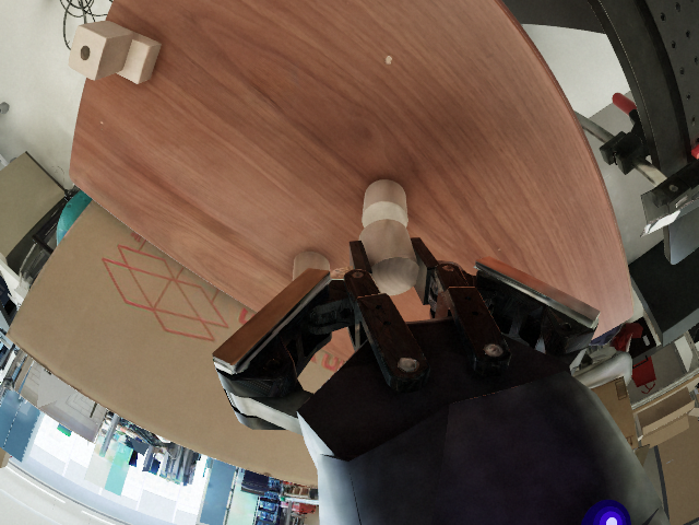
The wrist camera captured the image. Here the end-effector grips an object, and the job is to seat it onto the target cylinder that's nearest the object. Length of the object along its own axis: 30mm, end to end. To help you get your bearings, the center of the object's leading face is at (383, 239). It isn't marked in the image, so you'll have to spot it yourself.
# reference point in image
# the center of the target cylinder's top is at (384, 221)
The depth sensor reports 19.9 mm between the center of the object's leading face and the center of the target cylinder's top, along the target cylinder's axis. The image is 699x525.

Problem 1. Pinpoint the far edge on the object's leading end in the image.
(383, 257)

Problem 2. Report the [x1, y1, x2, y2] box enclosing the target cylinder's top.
[361, 201, 407, 239]

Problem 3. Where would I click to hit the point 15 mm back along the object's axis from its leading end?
(388, 257)

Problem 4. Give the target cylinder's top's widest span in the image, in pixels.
46

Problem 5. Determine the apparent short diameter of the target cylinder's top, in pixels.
38

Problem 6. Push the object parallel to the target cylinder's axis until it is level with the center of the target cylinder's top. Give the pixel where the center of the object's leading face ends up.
(384, 218)

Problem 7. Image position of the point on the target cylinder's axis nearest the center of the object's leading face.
(384, 241)

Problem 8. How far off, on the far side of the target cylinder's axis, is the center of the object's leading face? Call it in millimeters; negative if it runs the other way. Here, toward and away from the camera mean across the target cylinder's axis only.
-1.9

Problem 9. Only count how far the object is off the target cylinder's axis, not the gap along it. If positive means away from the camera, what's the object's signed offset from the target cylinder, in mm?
-1.9 mm

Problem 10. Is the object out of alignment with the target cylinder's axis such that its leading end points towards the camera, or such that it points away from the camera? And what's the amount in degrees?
2° towards

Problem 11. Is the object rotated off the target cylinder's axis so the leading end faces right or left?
left
